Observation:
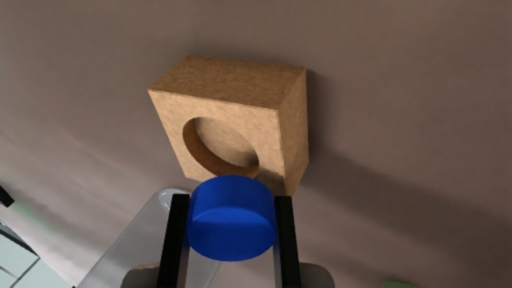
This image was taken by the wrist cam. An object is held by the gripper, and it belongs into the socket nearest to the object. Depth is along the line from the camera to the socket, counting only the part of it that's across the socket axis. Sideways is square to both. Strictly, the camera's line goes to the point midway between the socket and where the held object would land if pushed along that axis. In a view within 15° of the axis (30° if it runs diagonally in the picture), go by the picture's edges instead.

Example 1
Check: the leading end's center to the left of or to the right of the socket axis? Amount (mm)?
Right, 17.8 mm
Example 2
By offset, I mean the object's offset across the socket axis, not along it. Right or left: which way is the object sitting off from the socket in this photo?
right
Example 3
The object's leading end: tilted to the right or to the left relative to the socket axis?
Left
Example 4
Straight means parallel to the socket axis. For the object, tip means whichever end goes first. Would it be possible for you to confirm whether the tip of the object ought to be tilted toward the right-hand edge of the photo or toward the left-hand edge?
It ought to be tilted toward the right-hand edge.
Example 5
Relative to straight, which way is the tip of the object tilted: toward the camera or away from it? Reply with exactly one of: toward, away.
away
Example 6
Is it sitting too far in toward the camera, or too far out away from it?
Too far out away from it
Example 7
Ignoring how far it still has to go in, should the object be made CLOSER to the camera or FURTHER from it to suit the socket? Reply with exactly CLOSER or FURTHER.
CLOSER
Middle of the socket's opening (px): (219, 151)
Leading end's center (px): (232, 205)
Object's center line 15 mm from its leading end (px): (231, 233)
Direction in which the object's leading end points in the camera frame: [-0.03, -0.62, 0.78]
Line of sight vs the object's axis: 50°
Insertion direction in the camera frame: [0.42, -0.66, 0.63]
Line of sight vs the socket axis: 56°
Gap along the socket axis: 12.1 mm
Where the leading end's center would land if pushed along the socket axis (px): (244, 185)
